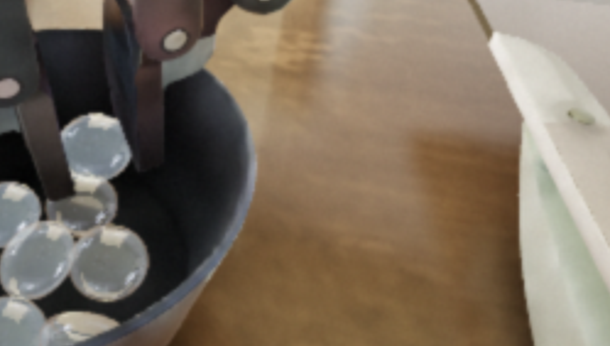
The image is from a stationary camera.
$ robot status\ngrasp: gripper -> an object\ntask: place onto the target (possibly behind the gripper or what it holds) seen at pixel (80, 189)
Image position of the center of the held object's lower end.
(95, 155)
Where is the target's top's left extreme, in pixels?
(58, 192)
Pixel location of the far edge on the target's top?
(79, 173)
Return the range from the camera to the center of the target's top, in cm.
14.1 cm
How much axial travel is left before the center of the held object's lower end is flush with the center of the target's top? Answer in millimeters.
10.6 mm
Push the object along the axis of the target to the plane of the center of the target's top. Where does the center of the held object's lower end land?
(98, 184)
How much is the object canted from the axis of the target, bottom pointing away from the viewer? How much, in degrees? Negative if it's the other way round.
+10
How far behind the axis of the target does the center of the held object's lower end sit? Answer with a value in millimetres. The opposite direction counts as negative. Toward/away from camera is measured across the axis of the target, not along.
+1.0
